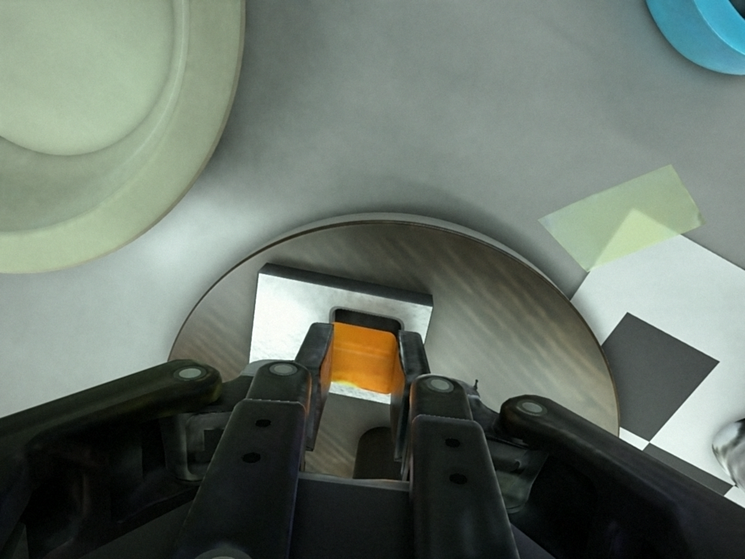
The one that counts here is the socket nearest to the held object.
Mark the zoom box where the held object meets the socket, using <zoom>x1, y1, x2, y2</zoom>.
<zoom>300, 250, 450, 400</zoom>
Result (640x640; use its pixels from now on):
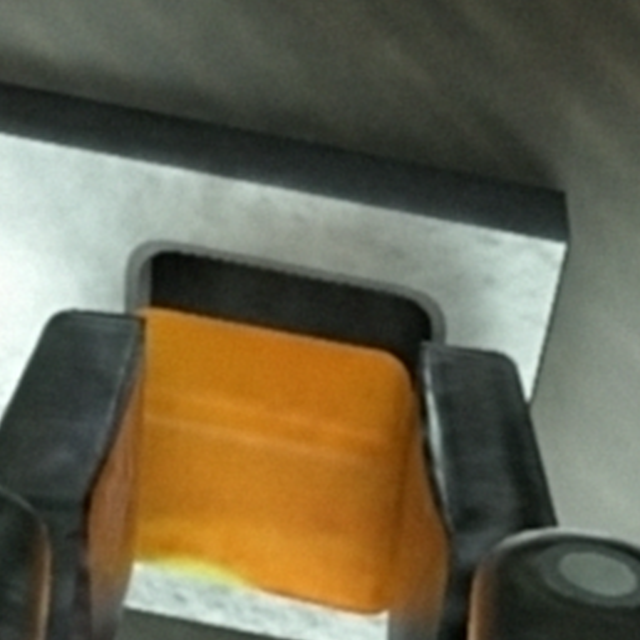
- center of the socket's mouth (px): (281, 379)
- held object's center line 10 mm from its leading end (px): (248, 493)
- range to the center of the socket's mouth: 15.8 cm
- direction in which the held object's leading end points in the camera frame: [0.12, -0.45, 0.89]
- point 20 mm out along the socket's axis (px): (255, 507)
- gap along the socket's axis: 4.7 mm
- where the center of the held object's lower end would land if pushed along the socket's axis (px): (273, 383)
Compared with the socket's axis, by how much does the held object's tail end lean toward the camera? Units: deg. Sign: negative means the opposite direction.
-9
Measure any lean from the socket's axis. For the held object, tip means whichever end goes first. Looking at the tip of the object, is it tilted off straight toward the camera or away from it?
Toward
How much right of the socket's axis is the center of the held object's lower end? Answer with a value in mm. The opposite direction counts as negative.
-0.5
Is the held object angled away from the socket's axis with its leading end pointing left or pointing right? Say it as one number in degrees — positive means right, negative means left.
+1
